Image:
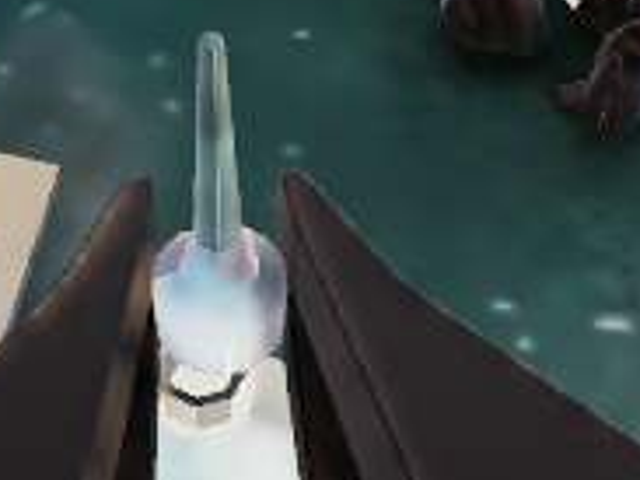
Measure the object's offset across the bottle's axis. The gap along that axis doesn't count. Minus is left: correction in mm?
-3 mm
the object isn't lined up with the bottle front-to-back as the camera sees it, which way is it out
back, away from the camera
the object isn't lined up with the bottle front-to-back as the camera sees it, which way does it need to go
forward, toward the camera
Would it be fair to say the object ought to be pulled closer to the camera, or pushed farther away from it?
pulled
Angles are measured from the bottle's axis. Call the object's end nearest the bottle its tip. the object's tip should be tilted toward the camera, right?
no
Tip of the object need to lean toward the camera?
No
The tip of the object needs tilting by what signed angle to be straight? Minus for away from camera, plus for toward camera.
-2°
